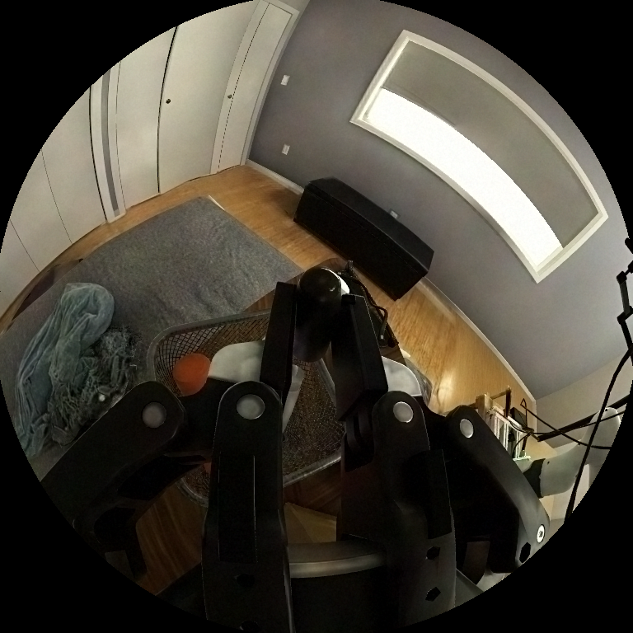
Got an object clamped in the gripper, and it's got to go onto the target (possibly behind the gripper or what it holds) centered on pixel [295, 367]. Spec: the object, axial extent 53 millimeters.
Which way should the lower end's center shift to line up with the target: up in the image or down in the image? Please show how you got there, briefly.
Lower end at (309, 344), target at (295, 367)
Gap along the axis ≈ 28.1 mm
Pushed straight on, it lands at (295, 363)
Its miss has a component of 3.7 px up in the image
Scale that way ≈ 1.57 px/mm
Offset = 3.7 / 1.57 = 2.4 mm
=> down
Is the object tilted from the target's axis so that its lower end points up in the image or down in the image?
up
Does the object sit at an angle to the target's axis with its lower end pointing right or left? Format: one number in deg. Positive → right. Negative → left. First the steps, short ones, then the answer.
Lower end at (309, 344)
50 mm back along its center line: (321, 282)
If it were straight, that would be at (355, 276)
The difference has a component of 34.2 px left
At about 3.18 px/mm, that's 34.2 / 3.18 = 10.8 mm
Its rear end leans asin(10.8 / 50) = 12° that way, so its lower end points right
=> 12
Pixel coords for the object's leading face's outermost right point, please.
(328, 345)
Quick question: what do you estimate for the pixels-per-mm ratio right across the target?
1.7
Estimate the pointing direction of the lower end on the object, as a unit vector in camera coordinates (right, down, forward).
[-0.10, 0.46, 0.88]
